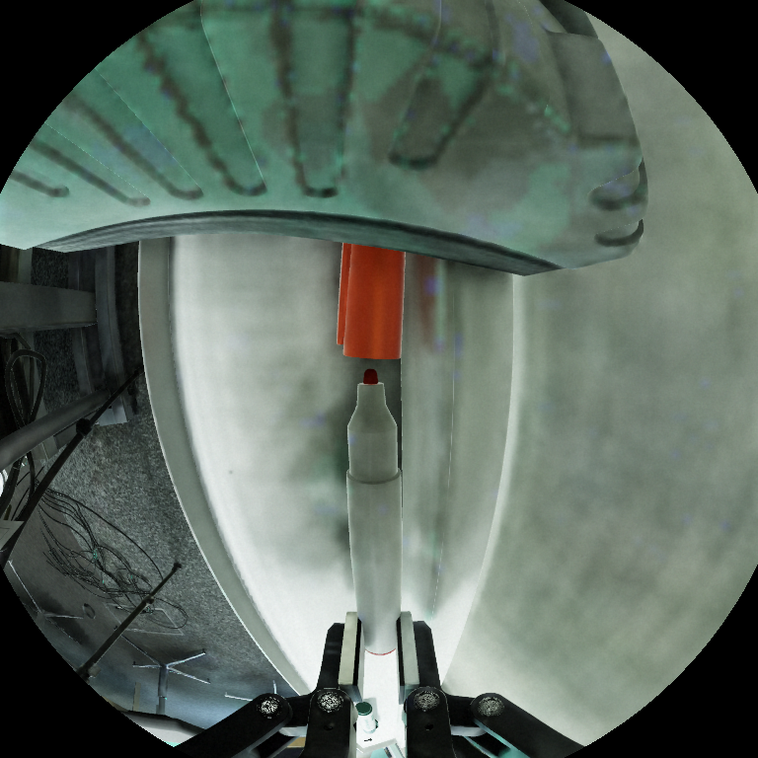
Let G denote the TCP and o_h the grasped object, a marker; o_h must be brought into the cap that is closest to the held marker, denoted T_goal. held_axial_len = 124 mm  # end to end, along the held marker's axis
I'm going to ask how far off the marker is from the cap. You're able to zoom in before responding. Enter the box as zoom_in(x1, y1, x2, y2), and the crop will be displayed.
zoom_in(280, 310, 430, 460)
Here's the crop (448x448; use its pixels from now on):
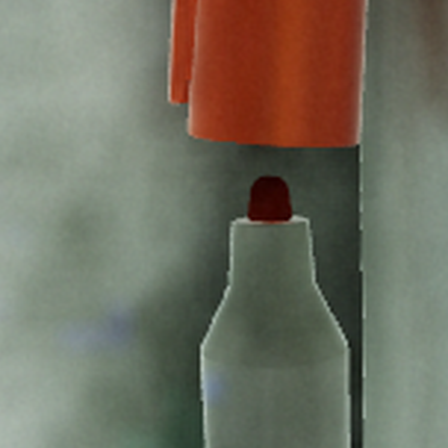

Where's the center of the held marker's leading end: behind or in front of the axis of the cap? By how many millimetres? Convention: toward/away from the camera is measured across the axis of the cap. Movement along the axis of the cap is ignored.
Hard to tell from this view: probably between 13.0 mm in front and 0.0 mm. I'd look again from closer, or from another side.

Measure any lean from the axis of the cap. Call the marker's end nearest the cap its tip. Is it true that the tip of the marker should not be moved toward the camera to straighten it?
No

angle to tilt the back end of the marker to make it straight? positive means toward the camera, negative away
-4°

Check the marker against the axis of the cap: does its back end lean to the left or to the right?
right

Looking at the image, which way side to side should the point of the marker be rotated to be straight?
Right
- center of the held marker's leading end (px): (269,175)
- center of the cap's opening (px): (273,137)
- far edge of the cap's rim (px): (274,131)
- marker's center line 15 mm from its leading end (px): (273,336)
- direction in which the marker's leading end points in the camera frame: [-0.02, -0.99, -0.11]
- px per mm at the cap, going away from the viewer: 0.9
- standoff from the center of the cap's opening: 3.3 mm
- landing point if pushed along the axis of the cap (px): (271,139)
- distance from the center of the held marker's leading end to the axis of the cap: 2.0 mm
